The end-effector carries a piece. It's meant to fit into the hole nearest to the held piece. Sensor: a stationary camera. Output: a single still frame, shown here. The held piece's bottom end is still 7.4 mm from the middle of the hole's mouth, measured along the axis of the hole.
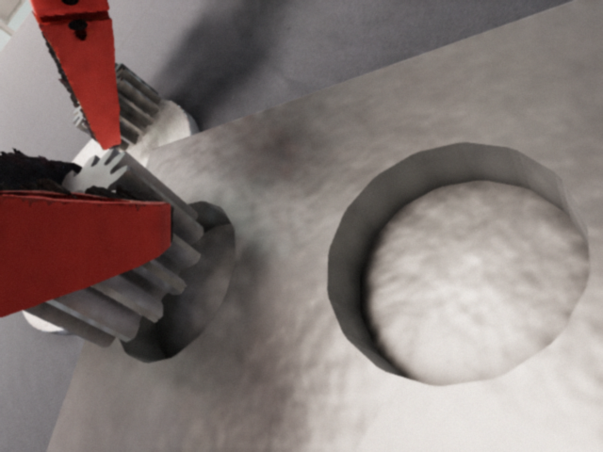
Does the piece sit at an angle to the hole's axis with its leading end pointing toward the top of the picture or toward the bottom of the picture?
Down
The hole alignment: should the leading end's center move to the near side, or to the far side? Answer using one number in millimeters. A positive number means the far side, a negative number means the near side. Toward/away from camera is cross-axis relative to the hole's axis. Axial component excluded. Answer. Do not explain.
-1.9
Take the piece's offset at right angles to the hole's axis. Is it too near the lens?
No
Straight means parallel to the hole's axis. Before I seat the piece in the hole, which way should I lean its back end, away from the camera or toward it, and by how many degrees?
Toward the camera, by 2.8 degrees.
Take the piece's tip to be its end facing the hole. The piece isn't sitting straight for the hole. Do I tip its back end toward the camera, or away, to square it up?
Toward
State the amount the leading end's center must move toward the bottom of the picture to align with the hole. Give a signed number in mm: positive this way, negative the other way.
-1.9
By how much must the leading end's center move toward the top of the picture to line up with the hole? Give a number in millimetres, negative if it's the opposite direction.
1.9
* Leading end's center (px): (142, 271)
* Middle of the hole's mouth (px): (171, 276)
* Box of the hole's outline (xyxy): [115, 202, 235, 362]
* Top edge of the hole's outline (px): (208, 201)
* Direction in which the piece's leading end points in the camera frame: [0.52, 0.56, 0.65]
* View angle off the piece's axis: 61.2 degrees
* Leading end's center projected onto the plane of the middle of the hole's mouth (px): (164, 280)
